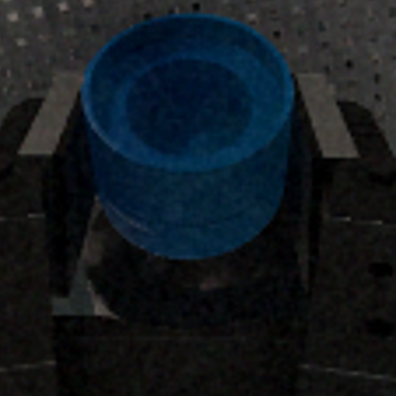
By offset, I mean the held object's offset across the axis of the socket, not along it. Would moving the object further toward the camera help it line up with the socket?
No
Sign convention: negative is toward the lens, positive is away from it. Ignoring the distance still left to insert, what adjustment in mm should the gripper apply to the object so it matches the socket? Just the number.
3.6
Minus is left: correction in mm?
5.8 mm
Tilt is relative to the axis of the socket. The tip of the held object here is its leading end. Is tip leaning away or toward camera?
away
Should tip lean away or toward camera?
toward
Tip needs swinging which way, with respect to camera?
Toward the camera.
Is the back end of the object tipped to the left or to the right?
right
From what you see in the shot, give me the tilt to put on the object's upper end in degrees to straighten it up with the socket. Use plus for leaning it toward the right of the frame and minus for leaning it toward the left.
-6°
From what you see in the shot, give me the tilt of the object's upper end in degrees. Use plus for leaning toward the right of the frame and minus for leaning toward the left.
6°
